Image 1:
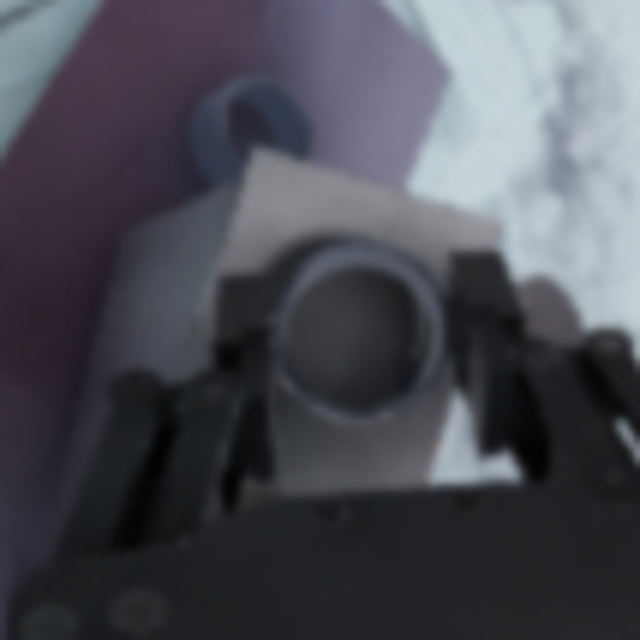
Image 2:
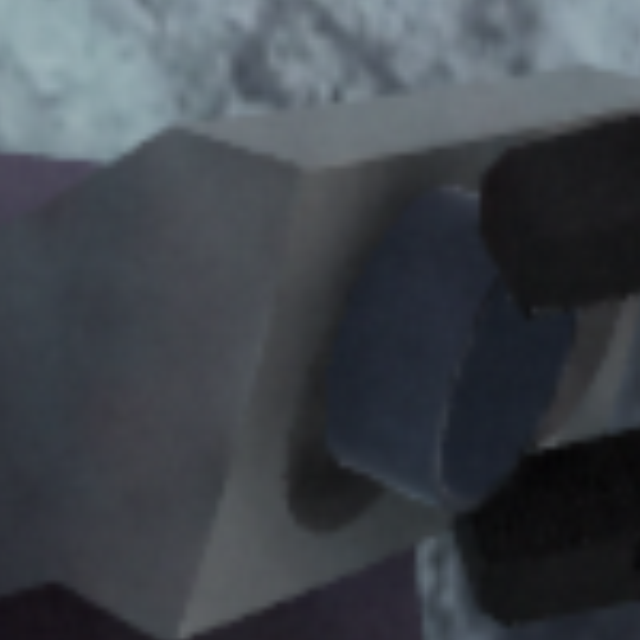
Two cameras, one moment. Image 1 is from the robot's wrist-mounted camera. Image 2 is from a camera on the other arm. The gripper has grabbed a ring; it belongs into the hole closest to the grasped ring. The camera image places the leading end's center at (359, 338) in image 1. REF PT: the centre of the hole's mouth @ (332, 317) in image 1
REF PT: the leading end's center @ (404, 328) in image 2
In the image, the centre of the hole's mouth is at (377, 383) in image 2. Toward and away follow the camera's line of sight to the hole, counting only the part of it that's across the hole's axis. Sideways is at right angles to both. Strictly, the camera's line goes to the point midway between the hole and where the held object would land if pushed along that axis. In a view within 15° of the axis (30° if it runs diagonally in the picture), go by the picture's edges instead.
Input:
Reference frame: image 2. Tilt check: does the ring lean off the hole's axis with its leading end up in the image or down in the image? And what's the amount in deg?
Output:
0°
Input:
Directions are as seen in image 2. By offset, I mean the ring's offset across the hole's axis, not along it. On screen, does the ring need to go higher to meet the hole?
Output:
No
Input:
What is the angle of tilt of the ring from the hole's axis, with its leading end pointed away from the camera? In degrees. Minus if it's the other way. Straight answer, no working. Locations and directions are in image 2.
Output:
0
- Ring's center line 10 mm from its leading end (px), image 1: (361, 331)
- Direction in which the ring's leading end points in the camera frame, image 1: [0.00, 0.33, 0.94]
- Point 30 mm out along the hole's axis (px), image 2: (608, 475)
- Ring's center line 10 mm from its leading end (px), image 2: (479, 357)
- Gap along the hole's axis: 0.3 mm
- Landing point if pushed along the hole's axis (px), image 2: (402, 327)
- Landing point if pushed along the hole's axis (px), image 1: (359, 339)
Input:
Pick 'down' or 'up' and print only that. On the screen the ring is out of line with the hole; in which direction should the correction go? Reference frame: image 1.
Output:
up
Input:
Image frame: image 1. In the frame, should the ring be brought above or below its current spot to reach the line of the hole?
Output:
Above
